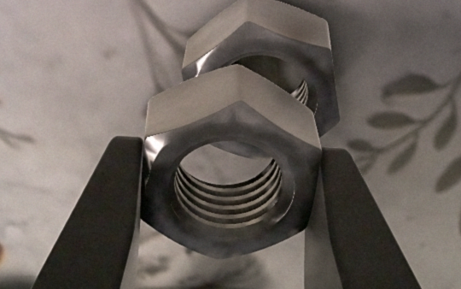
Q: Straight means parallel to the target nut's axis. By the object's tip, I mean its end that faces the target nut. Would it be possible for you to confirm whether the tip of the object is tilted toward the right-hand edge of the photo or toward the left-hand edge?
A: It is tilted toward the left-hand edge.

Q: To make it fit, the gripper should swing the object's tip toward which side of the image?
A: Right

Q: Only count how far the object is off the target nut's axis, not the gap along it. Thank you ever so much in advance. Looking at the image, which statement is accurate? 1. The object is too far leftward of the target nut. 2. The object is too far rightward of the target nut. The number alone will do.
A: 1

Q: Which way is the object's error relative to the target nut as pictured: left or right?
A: Left

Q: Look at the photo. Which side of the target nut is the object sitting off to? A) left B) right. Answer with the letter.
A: A

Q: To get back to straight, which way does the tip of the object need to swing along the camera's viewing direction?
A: Toward the camera

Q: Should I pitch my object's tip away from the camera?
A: No.

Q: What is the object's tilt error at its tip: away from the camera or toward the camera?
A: The tip is off by 2° away from the camera.
